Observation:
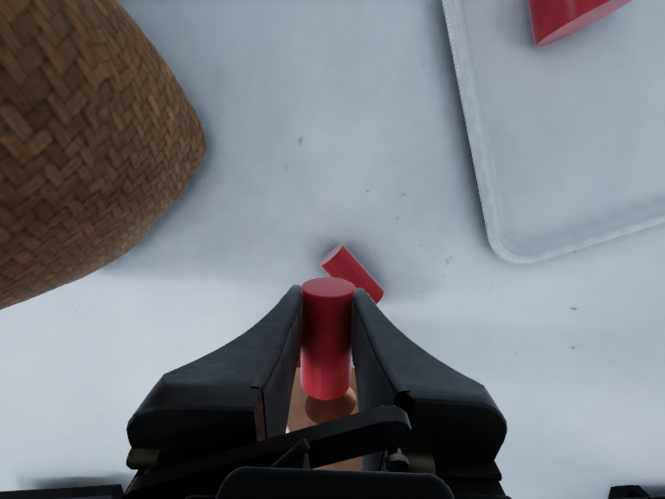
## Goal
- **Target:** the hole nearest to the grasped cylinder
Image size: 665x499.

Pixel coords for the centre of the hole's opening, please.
[330, 401]

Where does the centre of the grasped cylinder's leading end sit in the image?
[325, 380]

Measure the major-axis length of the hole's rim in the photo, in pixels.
52

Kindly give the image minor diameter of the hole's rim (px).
41

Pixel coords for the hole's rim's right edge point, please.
[355, 394]

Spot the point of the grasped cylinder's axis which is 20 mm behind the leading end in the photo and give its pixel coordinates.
[326, 344]

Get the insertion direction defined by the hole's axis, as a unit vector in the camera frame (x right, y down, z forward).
[0.15, 0.96, 0.23]

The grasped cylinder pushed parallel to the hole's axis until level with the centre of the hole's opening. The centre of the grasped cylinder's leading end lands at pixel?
[330, 404]

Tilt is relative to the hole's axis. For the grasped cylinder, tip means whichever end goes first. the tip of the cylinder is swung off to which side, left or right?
left

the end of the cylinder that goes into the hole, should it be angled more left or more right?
right
